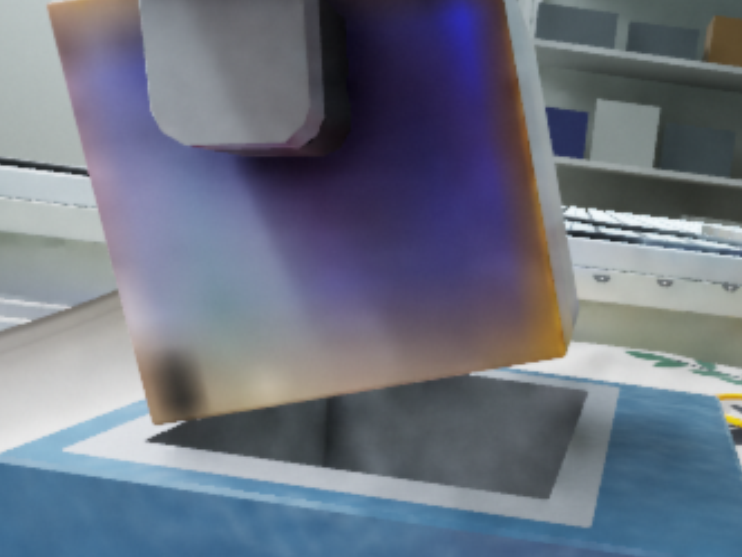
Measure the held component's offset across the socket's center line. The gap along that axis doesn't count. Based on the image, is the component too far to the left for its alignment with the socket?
Yes
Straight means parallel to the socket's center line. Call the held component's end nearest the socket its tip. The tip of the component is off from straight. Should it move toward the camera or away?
away
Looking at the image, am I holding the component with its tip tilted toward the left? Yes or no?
No
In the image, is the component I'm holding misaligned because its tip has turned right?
Yes
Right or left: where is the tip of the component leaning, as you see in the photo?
right
